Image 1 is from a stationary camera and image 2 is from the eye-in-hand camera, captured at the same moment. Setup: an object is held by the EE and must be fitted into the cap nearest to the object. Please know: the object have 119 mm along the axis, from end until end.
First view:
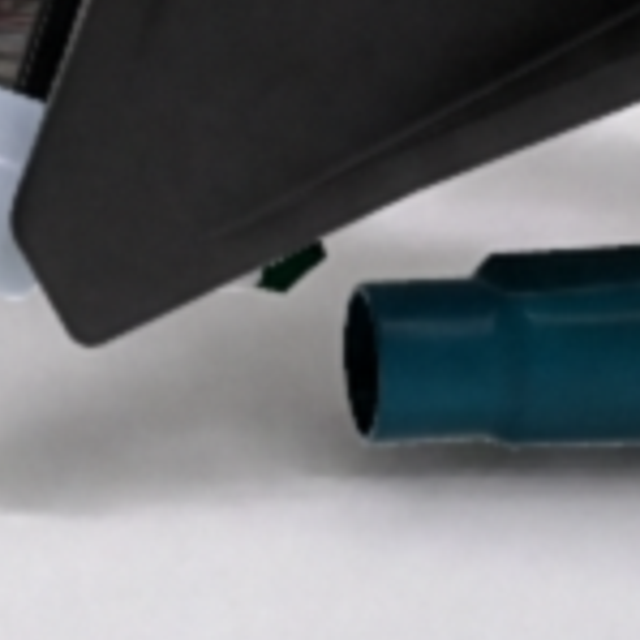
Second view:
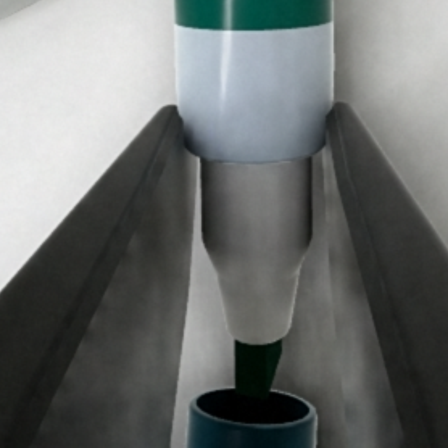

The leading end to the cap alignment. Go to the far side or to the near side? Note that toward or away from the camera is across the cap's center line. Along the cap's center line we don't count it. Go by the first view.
far side
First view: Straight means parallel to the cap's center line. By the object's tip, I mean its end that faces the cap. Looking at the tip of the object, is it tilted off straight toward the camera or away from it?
Away
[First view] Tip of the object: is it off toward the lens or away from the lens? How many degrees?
Away from the lens, 8°
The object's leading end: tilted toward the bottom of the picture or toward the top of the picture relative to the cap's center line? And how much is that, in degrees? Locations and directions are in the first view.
down, 14°
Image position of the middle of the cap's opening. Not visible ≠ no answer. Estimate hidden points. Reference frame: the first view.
(361, 364)
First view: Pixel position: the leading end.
(317, 259)
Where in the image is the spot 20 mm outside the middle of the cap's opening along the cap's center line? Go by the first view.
(127, 376)
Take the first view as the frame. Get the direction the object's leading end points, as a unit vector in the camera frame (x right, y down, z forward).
[0.94, 0.20, 0.28]
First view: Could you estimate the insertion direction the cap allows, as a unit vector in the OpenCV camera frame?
[0.99, -0.05, 0.14]
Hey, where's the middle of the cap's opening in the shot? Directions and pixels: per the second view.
(252, 405)
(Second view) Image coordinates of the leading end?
(256, 387)
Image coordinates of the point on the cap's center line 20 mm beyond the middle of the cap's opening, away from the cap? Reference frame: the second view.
(263, 201)
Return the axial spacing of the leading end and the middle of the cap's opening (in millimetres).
3.8 mm
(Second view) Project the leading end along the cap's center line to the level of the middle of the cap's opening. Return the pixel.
(253, 434)
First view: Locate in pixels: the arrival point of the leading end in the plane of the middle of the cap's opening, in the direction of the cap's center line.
(361, 258)
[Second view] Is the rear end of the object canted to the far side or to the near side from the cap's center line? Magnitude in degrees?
near side, 16°
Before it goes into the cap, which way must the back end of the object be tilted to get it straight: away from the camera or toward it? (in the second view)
The back end must be tilted 16° away from the camera.
